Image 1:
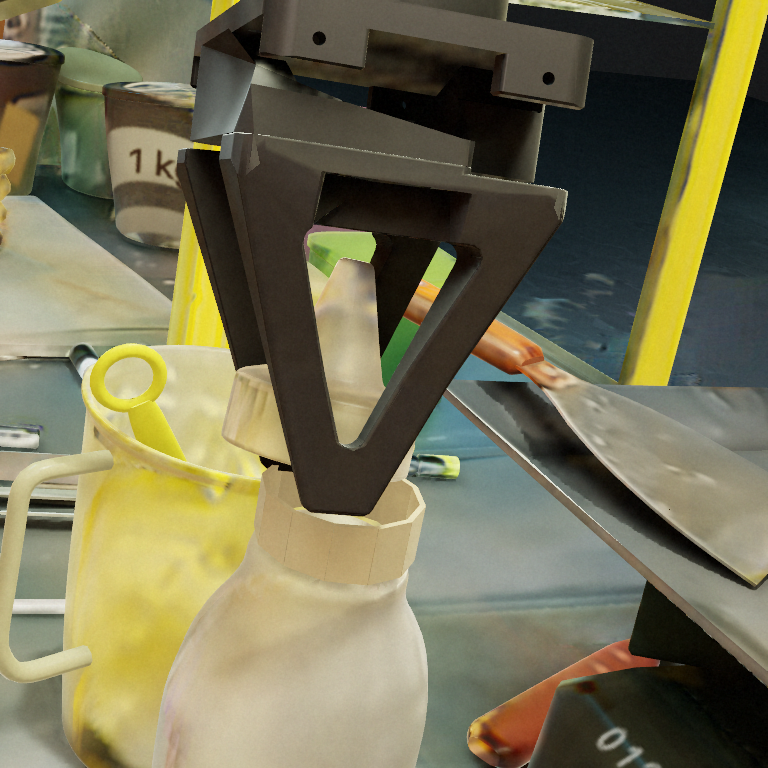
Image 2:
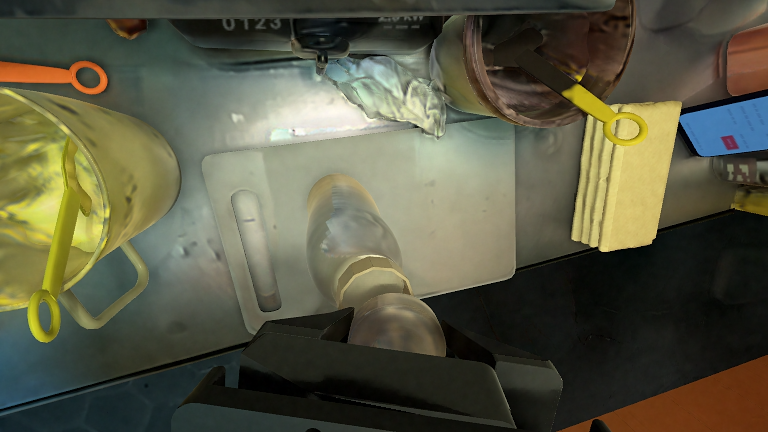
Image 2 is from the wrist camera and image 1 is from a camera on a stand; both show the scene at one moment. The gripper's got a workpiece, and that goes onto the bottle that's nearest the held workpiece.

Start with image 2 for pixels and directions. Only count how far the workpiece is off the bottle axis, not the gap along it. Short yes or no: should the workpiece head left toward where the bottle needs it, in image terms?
Yes

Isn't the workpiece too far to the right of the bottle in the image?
Yes

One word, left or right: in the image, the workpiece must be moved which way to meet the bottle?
left

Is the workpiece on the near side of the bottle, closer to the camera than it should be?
No

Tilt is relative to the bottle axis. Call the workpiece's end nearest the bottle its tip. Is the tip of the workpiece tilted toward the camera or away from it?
away

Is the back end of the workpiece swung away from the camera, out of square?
No

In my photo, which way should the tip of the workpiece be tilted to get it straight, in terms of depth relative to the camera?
Toward the camera

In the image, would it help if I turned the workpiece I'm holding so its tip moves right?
No

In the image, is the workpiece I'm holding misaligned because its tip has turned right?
Yes
